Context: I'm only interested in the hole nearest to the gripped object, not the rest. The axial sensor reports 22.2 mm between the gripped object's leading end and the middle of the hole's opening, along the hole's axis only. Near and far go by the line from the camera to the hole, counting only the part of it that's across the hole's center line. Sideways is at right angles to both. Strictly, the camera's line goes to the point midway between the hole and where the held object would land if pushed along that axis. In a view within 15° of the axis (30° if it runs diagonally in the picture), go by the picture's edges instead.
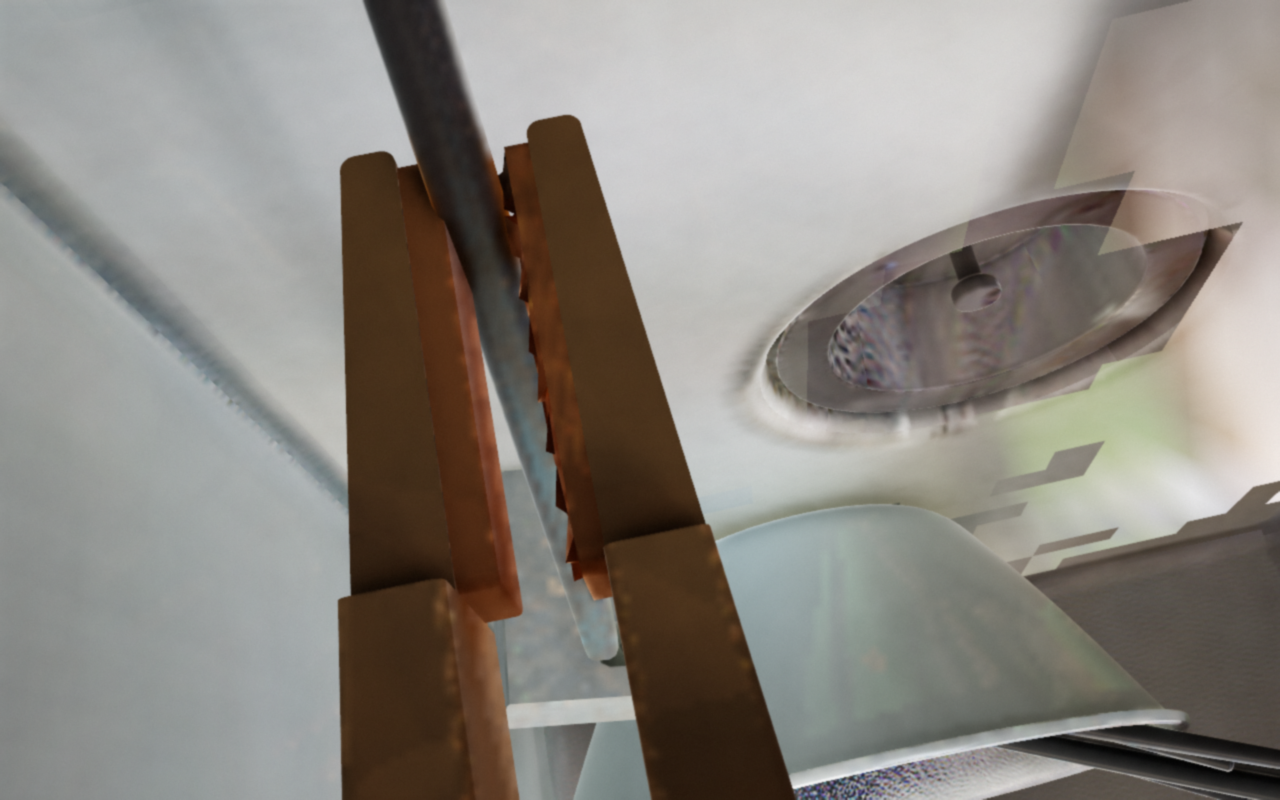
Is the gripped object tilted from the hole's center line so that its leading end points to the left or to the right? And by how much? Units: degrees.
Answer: 8° right
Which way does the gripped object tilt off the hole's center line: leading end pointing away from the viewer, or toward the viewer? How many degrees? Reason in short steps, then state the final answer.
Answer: Leading end at [601, 642]
50 mm back along its center line: [585, 591]
If it were straight, that would be at [640, 569]
The difference has a component of 43.2 px toward the viewer
At about 5.14 px/mm, that's 43.2 / 5.14 = 8.4 mm
Its rear end leans asin(8.4 / 50) = 10° that way, so its leading end points away from the viewer
Answer: 10° away
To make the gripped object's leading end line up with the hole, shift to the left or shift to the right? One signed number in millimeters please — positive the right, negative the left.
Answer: 3.2
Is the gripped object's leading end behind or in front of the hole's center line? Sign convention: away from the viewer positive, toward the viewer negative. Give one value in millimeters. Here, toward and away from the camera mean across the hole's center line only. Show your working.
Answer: Leading end at [601, 642], hole at [616, 643]
Gap along the axis ≈ 22.2 mm
Pushed straight in, it lands at [588, 668]
Its miss has a component of 35.4 px toward the viewer
Scale that way ≈ 4.08 px/mm
Offset = 35.4 / 4.08 = 8.7 mm
Answer: -8.7
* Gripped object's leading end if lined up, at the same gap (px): [632, 616]
